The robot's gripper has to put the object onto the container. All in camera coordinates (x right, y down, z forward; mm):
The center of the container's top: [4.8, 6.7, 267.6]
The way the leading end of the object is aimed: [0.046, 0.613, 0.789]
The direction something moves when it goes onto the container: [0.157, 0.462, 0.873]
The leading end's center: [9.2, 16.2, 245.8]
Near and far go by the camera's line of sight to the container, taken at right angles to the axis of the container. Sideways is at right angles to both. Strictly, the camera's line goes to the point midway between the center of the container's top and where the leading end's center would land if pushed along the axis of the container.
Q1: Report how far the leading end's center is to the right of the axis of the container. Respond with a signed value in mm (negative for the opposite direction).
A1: +1.6
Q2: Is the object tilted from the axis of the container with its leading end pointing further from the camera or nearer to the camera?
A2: Nearer
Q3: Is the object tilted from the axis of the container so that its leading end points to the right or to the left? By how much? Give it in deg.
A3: Left, 9°
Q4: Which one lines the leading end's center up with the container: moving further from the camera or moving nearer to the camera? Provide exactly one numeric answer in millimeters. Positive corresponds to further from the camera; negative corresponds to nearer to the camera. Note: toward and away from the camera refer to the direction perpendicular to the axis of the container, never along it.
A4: +19.7
